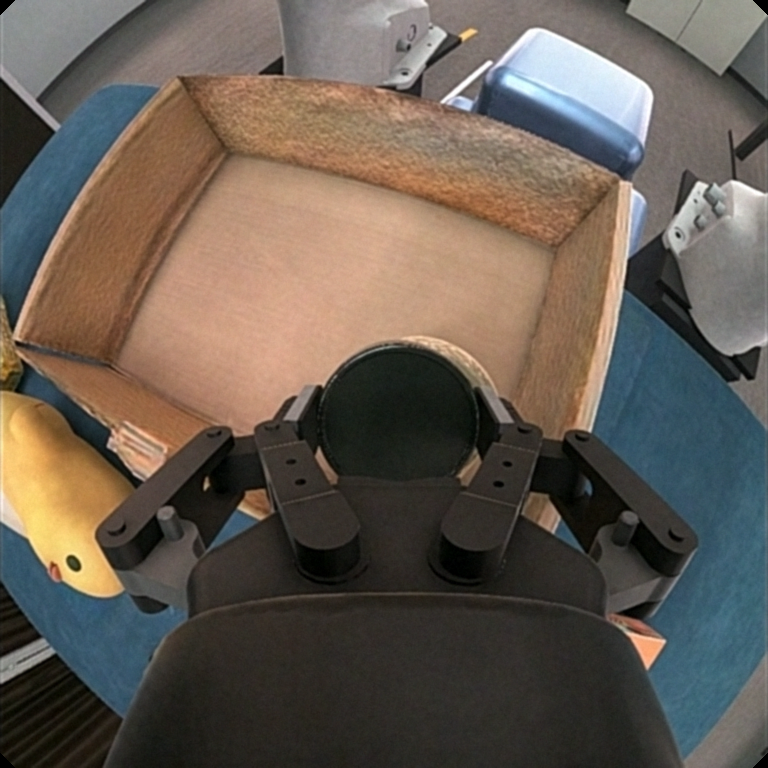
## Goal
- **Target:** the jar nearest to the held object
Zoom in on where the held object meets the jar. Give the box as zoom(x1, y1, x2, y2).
zoom(260, 280, 580, 600)
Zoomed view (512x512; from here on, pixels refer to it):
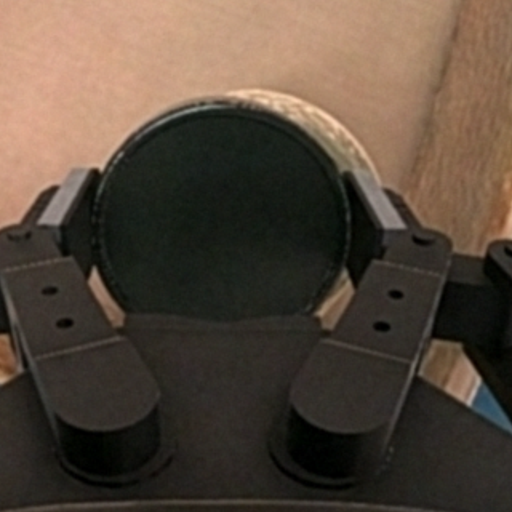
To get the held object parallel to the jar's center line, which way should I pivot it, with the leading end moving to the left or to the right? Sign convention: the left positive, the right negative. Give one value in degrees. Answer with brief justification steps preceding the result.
Leading end at [219, 216]
10 mm back along its center line: [220, 228]
If it were straight, that would be at [220, 215]
The difference has a component of 0.3 px to the right
At about 3.95 px/mm, that's 0.3 / 3.95 = 0.1 mm
Its tail end leans asin(0.1 / 10) = 1° that way, so its leading end points to the left
So: -1
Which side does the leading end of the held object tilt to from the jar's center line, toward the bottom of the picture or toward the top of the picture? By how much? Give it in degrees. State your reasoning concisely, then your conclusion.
Leading end at [219, 216]
10 mm back along its center line: [220, 228]
If it were straight, that would be at [220, 215]
The difference has a component of 13.1 px toward the bottom of the picture
At about 3.95 px/mm, that's 13.1 / 3.95 = 3.3 mm
Its tail end leans asin(3.3 / 10) = 19° that way, so its leading end points toward the top of the picture
So: Up, 19°
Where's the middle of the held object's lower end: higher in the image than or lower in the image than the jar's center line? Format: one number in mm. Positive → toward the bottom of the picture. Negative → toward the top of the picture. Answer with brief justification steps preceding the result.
Leading end at [219, 216], jar at [272, 211]
Gap along the axis ≈ 13.0 mm
Pushed straight on, it lands at [219, 218]
Its miss has a component of 7.3 px toward the bottom of the picture
Scale that way ≈ 3.42 px/mm
Offset = 7.3 / 3.42 = 2.1 mm
So: 2.1
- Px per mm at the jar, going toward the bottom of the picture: 3.4
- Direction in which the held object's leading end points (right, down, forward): [0.02, -0.21, 0.98]
